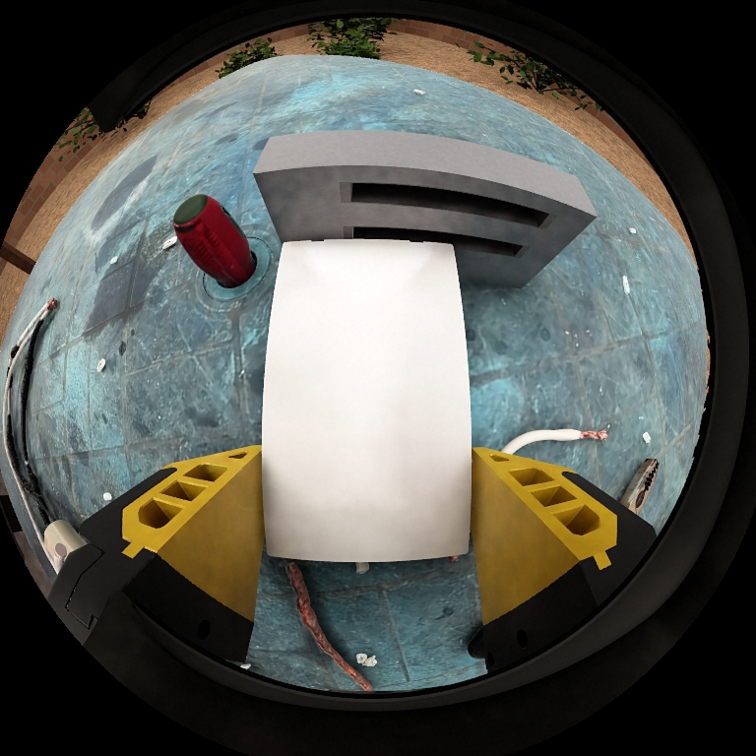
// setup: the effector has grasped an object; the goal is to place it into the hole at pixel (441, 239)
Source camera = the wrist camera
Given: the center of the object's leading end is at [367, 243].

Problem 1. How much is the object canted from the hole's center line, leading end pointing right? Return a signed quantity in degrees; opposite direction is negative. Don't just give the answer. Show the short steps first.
Leading end at [367, 243]
50 mm back along its center line: [366, 356]
If it were straight, that would be at [364, 357]
The difference has a component of 2.5 px right
At about 2.8 px/mm, that's 2.5 / 2.8 = 0.9 mm
Its rear end leans asin(0.9 / 50) = 1° that way, so its leading end points left
Answer: -1
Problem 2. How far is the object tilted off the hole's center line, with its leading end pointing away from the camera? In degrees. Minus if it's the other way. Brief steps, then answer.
If it were straight, the object would be seen about 52° from end-on
It's seen about 51° from end-on
Its rear end leans 52 - 51 = 1° closer to the camera, so its leading end points farther from the camera
Answer: 1
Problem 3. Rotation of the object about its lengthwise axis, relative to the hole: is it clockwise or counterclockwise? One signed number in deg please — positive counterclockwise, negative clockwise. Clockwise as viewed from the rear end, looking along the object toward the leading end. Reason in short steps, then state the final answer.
Across its leading end, its midline runs from [285, 247] to [450, 247]
Matched to the hole, that would run from [284, 246] to [449, 248]
So it's rolled about 1° counterclockwise
Answer: 1
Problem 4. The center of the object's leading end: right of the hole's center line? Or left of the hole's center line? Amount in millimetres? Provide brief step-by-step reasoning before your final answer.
Leading end at [367, 243], hole at [441, 239]
Gap along the axis ≈ -0.1 mm
Pushed straight in, it lands at [367, 243]
Its miss has a component of 74.8 px left
Scale that way ≈ 2.41 px/mm
Offset = 74.8 / 2.41 = 31.0 mm
Answer: 31.0 mm left
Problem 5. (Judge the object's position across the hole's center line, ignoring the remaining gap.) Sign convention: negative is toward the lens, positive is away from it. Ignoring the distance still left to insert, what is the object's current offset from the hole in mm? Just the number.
1.1
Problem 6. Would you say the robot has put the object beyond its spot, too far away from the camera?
Yes
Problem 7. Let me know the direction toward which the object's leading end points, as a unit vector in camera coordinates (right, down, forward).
[-0.01, -0.98, 0.20]
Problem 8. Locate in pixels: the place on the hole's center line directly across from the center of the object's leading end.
[441, 239]
